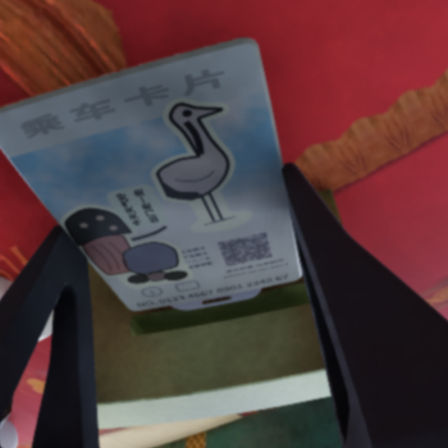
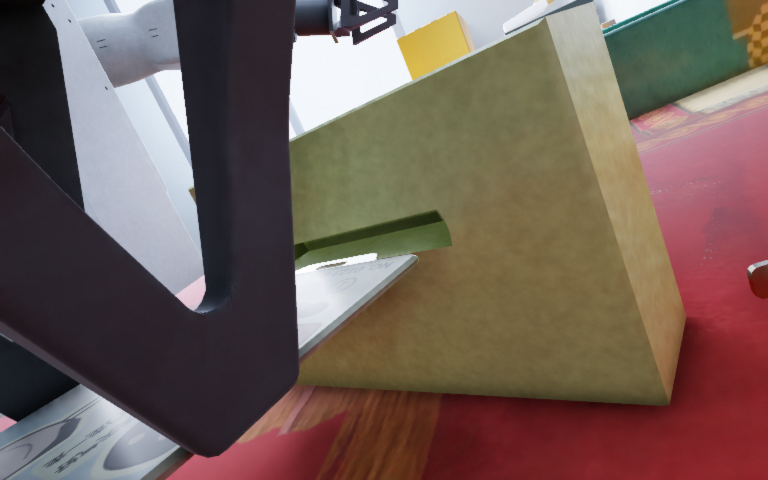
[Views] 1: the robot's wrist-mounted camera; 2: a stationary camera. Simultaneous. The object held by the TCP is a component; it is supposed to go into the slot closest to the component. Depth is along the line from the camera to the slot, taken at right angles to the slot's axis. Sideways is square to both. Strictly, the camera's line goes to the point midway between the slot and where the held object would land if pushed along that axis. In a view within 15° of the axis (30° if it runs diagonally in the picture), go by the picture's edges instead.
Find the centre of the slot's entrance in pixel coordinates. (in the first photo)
(220, 310)

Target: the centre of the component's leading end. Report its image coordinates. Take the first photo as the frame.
(218, 304)

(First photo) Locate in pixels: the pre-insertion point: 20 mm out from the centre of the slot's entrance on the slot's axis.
(206, 280)

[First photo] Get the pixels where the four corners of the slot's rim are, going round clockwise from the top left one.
(130, 316), (312, 280), (317, 301), (130, 336)

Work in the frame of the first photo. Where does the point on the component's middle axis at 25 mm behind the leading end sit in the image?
(200, 267)

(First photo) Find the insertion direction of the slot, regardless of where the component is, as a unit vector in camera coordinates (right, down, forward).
[0.30, 0.66, 0.69]

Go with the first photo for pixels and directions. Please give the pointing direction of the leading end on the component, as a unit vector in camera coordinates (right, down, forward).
[0.30, 0.63, 0.71]

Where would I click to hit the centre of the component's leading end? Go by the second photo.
(341, 260)

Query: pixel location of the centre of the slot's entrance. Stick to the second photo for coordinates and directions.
(336, 250)

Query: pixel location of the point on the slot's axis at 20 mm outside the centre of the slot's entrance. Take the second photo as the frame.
(274, 295)

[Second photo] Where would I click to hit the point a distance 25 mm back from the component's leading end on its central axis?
(260, 315)

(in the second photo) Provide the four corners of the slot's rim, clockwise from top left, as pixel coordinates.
(253, 254), (440, 208), (454, 245), (266, 279)

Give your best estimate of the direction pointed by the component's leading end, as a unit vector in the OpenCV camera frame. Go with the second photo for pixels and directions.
[0.56, -0.40, 0.73]

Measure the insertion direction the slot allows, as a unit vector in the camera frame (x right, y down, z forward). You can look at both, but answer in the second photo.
[0.55, -0.43, 0.72]

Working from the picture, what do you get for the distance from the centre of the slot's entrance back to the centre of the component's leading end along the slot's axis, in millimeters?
0.3

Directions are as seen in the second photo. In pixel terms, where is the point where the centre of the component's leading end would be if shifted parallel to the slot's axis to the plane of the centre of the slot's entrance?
(341, 259)

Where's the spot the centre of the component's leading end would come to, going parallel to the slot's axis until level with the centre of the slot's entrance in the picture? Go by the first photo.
(219, 304)

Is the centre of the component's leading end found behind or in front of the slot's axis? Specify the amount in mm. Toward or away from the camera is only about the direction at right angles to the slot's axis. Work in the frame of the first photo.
2.4 mm behind

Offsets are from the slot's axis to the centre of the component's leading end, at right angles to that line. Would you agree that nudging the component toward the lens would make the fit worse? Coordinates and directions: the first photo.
No

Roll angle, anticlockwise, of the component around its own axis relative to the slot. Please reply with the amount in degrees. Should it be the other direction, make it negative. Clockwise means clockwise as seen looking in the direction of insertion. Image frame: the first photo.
0

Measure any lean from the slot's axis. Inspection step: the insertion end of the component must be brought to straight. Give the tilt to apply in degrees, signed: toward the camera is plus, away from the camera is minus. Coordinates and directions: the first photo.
2°

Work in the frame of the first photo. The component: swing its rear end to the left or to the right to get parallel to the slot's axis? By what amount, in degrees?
1 degree right

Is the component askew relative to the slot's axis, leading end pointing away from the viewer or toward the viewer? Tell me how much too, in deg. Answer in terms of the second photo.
1 degree away
